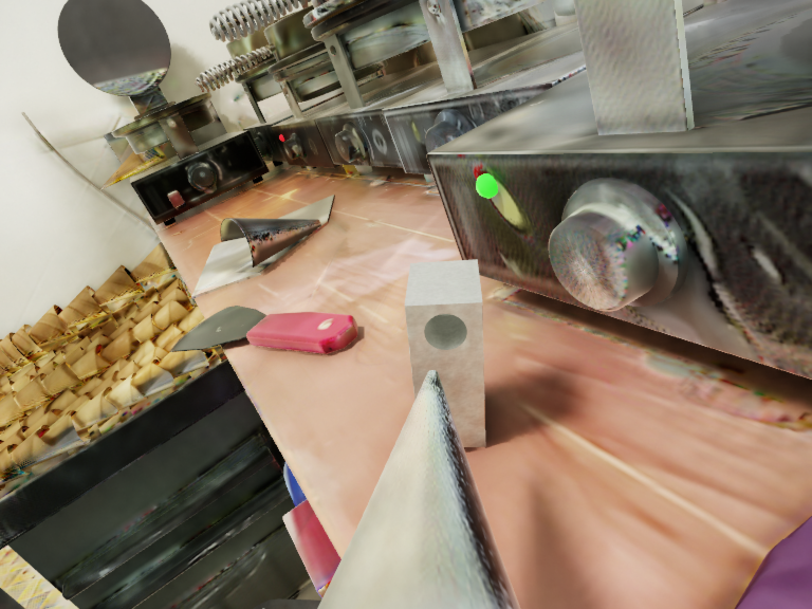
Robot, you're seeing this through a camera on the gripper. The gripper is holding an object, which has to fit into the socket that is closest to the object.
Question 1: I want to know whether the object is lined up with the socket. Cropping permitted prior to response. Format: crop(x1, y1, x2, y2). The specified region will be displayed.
crop(340, 300, 540, 500)
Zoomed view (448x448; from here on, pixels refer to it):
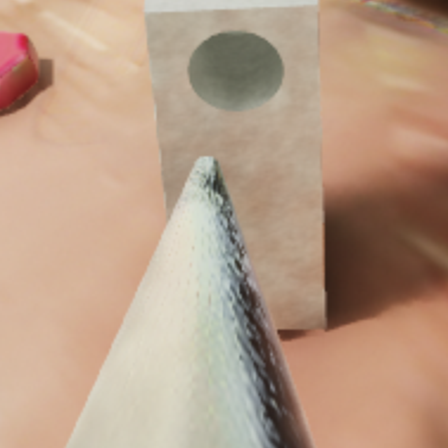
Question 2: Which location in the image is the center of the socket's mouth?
(235, 71)
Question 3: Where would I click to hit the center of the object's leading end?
(207, 159)
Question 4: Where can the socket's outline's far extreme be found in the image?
(234, 111)
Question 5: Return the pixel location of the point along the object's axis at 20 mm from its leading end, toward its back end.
(203, 242)
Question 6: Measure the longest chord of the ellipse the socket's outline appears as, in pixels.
96
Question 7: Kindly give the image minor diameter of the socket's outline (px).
80
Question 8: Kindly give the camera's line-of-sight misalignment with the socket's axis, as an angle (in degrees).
32.7
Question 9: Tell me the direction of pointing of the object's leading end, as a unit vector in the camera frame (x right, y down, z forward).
[0.07, -0.48, 0.88]
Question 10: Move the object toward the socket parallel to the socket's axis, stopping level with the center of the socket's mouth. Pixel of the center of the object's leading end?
(210, 92)
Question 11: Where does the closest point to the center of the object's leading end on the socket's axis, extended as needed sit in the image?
(235, 138)
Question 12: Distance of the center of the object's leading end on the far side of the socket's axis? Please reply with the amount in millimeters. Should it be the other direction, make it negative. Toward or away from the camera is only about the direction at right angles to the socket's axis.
4
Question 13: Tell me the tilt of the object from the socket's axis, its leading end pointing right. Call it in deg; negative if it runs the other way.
0.3
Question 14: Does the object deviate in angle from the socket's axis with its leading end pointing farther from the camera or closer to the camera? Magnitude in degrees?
1.1 degrees farther
